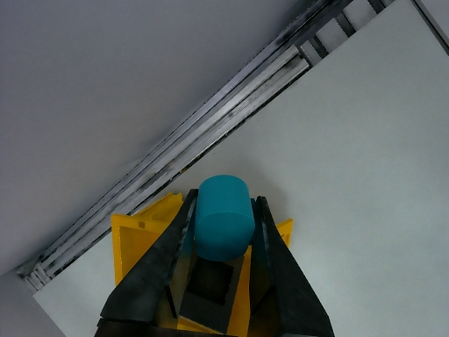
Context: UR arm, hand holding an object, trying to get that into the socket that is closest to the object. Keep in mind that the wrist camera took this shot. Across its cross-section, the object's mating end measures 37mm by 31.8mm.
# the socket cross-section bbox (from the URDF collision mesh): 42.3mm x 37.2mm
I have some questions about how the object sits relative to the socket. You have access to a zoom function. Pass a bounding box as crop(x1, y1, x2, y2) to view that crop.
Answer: crop(120, 167, 290, 337)
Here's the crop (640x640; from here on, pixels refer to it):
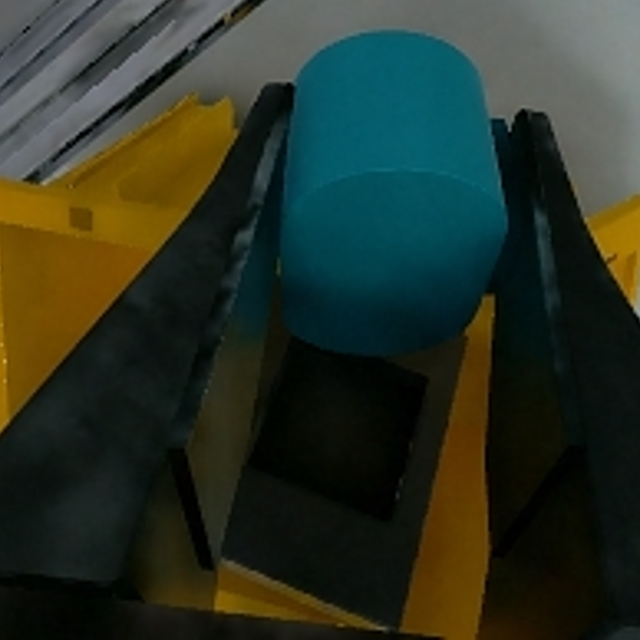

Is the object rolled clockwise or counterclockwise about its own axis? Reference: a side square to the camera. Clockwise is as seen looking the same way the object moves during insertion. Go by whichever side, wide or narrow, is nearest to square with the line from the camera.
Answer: Counterclockwise

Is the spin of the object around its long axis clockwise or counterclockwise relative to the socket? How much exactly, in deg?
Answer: Counterclockwise, 19 degrees

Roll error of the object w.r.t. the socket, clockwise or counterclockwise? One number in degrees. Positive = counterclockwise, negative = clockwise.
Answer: 19

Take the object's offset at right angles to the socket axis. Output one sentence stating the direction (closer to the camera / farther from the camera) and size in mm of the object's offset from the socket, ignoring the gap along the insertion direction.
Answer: The object is 10 mm farther from the camera.

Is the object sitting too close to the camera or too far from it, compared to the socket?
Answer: Too far

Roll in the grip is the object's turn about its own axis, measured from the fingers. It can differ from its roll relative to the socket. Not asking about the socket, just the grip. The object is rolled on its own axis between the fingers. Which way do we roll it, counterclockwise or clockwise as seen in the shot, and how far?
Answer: Clockwise, 6°

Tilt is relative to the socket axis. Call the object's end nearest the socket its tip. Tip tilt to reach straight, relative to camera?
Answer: 4° away from the camera.

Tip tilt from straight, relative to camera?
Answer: 4° toward the camera.

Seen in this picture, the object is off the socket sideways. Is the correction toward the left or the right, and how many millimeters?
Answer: Toward the left, 4 mm

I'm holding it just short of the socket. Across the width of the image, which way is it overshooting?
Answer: To the right.

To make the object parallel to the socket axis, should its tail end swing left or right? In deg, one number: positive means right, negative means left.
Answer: -1
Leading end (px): [370, 284]
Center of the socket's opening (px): [339, 417]
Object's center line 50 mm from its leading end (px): [393, 145]
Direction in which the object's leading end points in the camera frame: [-0.10, 0.76, 0.64]

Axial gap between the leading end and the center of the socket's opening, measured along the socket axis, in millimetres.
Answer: Hard to tell at this size: roughly 59 to 83 mm. A closer look would help.
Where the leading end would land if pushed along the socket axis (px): [356, 381]
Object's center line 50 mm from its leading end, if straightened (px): [388, 162]
